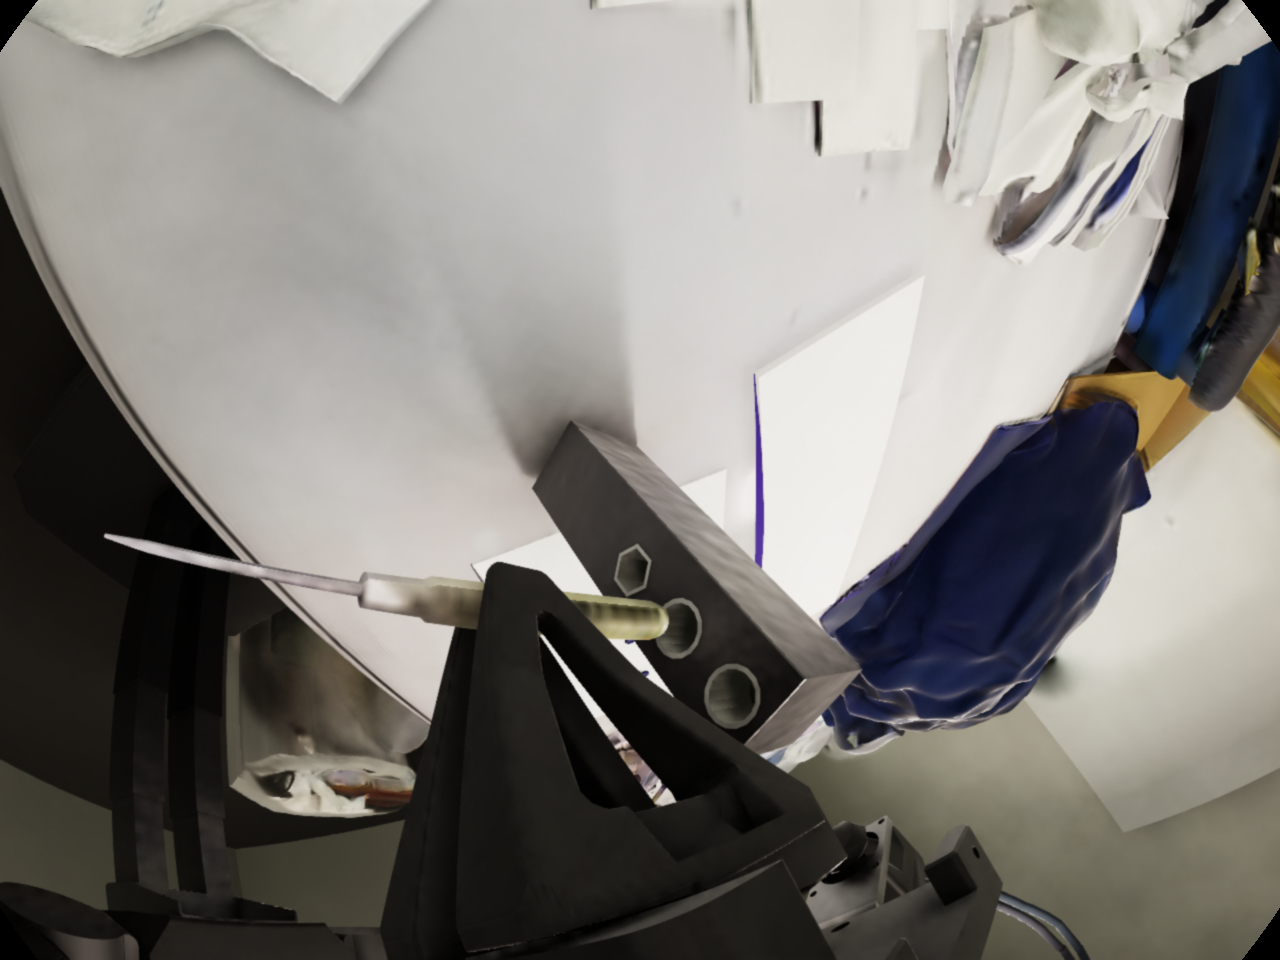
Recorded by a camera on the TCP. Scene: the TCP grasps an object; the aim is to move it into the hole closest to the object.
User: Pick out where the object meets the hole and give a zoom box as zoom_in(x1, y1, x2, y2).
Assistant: zoom_in(520, 530, 730, 740)
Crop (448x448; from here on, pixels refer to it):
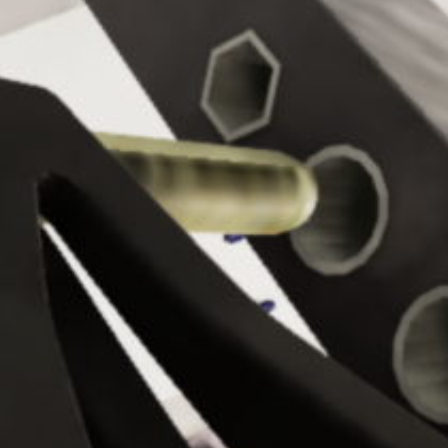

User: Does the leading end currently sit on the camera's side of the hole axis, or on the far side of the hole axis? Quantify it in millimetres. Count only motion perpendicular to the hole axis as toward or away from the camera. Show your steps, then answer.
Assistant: Leading end at [297, 194], hole at [335, 209]
Gap along the axis ≈ 5.7 mm
Pushed straight in, it lands at [325, 196]
Its miss has a component of 11.3 px away from the camera
Scale that way ≈ 5.47 px/mm
Offset = 11.3 / 5.47 = 2.1 mm
So: Far side, 2.1 mm

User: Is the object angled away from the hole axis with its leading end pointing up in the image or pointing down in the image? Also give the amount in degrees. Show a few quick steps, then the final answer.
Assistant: Leading end at [297, 194]
20 mm back along its center line: [193, 188]
If it were straight, that would be at [188, 186]
The difference has a component of 1.3 px down in the image
At about 8.04 px/mm, that's 1.3 / 8.04 = 0.2 mm
Its rear end leans asin(0.2 / 20) = 1° that way, so its leading end points up in the image
So: Up, 1°

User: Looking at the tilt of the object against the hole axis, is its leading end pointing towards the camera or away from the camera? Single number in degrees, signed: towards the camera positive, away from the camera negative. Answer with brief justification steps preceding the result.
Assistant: If it were straight, the object would be seen about 42° from end-on
It's seen about 39° from end-on
Its rear end leans 42 - 39 = 3° towards the camera, so its leading end points away from the camera
So: -3
